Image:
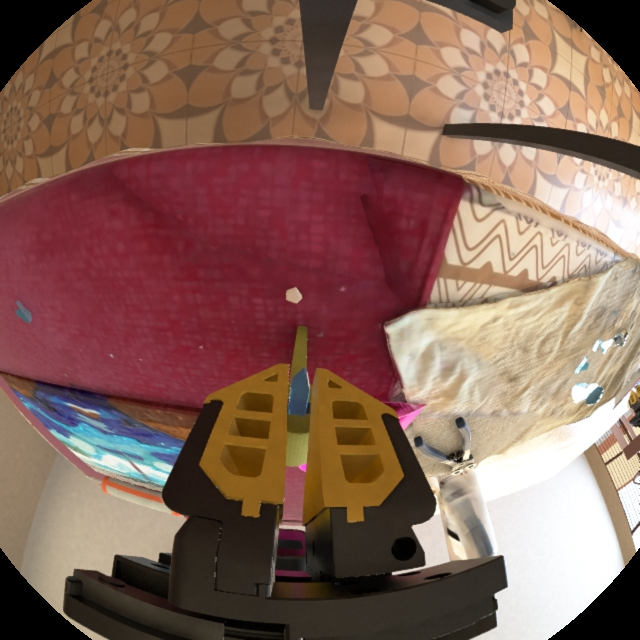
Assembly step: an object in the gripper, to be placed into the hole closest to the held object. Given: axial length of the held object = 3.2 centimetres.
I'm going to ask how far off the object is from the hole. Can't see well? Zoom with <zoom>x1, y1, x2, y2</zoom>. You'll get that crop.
<zoom>230, 360, 340, 470</zoom>
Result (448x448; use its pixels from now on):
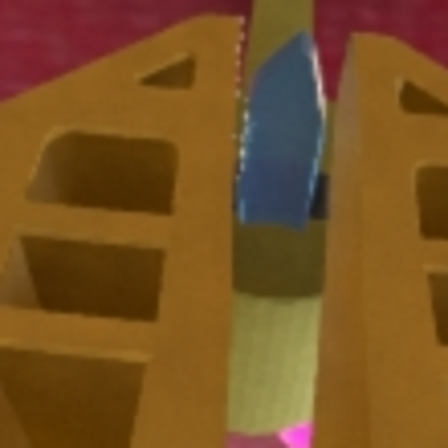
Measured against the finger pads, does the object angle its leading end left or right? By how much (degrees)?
0°
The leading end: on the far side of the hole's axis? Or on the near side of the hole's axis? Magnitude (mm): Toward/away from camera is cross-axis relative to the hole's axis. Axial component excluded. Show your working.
Leading end at (272, 217), hole at (275, 186)
Gap along the axis ≈ 6.7 mm
Pushed straight in, it lands at (267, 246)
Its miss has a component of 60.7 px to the near side
Scale that way ≈ 6.54 px/mm
Offset = 60.7 / 6.54 = 9.3 mm
Final answer: Near side, 9.3 mm
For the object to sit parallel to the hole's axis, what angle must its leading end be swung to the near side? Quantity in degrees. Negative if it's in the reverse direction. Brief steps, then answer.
If it were straight, the object would be seen about 34° from end-on
It's seen about 32° from end-on
Its back end leans 34 - 32 = 2° to the near side, so its leading end points to the far side
Final answer: 2
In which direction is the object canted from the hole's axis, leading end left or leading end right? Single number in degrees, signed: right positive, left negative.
1
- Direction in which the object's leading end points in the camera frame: [-0.13, 0.78, 0.61]
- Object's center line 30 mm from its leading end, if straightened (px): (299, 49)
